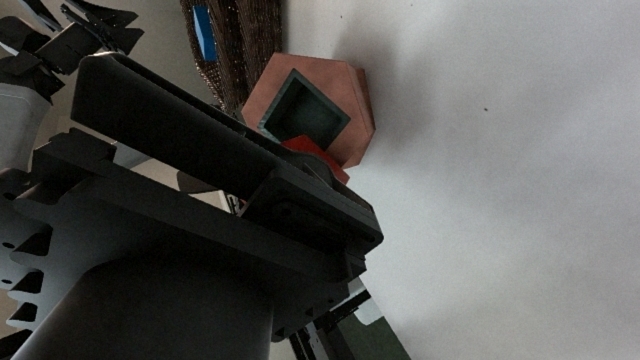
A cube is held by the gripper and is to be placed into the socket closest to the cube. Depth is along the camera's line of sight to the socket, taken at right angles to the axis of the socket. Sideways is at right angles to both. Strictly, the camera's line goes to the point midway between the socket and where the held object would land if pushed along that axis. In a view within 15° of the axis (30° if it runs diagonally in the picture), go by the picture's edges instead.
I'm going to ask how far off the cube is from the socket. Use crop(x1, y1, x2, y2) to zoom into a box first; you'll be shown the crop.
crop(210, 30, 470, 290)
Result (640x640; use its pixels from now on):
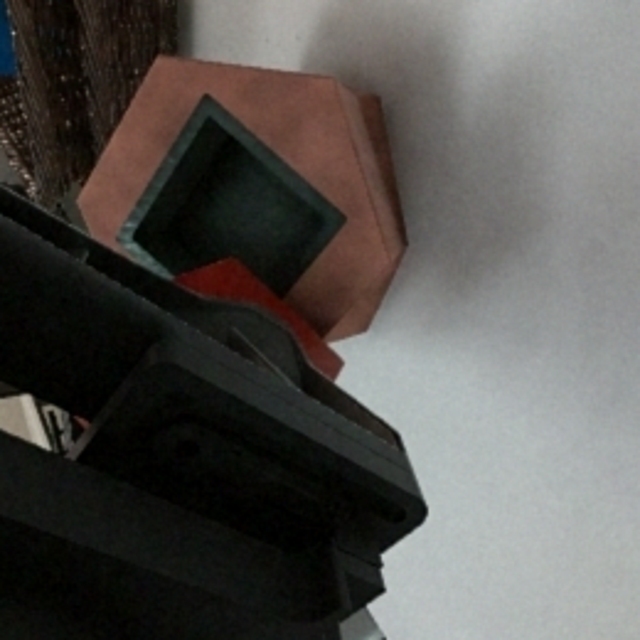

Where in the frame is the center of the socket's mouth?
(223,229)

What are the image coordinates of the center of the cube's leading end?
(244,360)

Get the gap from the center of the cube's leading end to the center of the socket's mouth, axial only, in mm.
9.9

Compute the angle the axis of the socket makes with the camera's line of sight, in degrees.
22

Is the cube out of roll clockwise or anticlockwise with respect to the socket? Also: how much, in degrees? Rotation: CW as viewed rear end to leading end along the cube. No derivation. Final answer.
1° clockwise

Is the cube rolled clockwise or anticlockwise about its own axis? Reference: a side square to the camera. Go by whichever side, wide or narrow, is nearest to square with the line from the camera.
Anticlockwise

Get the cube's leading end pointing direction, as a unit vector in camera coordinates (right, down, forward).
[0.30, -0.31, 0.90]

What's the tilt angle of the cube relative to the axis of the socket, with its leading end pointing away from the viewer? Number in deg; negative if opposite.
0

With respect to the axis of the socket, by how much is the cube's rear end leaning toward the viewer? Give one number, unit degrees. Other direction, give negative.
0

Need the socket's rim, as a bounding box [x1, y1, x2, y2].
[130, 114, 328, 332]

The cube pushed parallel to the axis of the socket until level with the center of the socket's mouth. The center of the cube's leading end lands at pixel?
(253,351)
